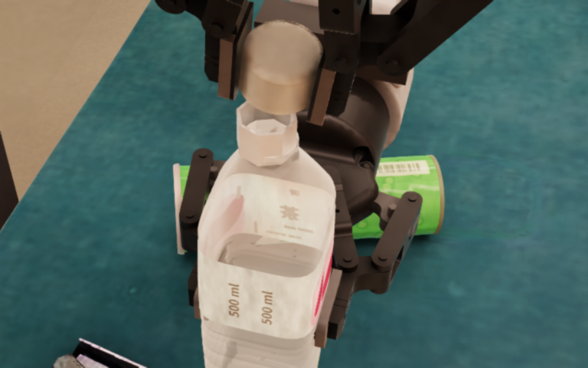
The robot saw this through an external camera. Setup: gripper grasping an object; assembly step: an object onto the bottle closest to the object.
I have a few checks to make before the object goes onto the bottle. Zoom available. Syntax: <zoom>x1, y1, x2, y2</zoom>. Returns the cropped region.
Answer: <zoom>210, 20, 380, 190</zoom>
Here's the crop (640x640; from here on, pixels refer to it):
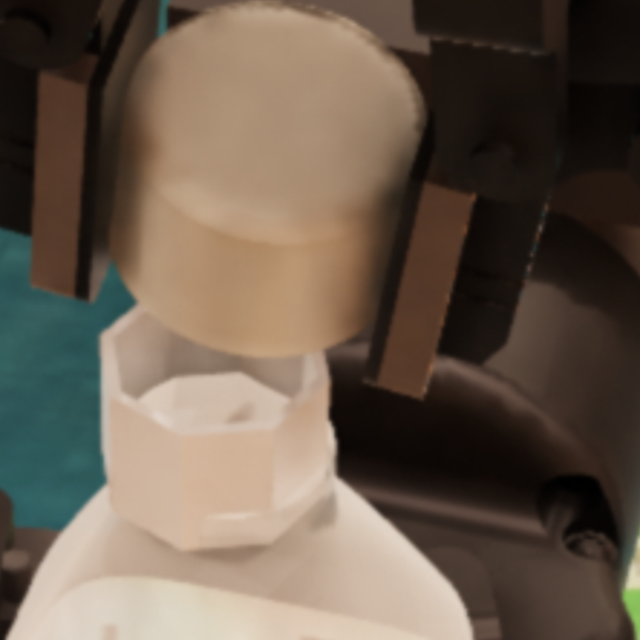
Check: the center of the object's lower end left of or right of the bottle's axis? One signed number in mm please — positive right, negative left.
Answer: +4
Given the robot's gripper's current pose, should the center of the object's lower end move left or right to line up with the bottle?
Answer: Left
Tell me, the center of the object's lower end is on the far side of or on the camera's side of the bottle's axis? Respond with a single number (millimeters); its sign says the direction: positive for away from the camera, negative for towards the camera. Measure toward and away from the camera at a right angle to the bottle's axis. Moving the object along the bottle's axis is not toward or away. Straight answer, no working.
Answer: -1
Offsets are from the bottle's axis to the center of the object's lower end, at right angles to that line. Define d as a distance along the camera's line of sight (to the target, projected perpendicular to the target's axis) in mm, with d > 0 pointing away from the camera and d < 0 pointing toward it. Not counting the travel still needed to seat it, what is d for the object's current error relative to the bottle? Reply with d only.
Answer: -1
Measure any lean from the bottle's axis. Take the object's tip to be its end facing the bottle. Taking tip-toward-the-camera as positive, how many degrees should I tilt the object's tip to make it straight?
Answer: 12 degrees
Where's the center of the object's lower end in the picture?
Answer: [258, 237]
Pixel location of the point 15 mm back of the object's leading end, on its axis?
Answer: [272, 147]
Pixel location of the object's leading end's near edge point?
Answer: [253, 358]
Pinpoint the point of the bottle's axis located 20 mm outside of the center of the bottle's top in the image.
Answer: [217, 217]
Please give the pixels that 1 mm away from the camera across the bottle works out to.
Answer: 6.0
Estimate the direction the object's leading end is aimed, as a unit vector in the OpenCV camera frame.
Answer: [-0.11, 0.53, 0.84]
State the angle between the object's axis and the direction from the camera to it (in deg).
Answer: 39
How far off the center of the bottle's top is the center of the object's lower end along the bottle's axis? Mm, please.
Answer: 19 mm
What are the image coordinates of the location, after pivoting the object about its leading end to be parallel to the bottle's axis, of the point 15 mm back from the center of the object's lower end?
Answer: [261, 126]
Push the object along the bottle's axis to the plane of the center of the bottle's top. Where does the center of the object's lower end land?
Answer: [254, 366]
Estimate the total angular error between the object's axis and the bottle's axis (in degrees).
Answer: 13
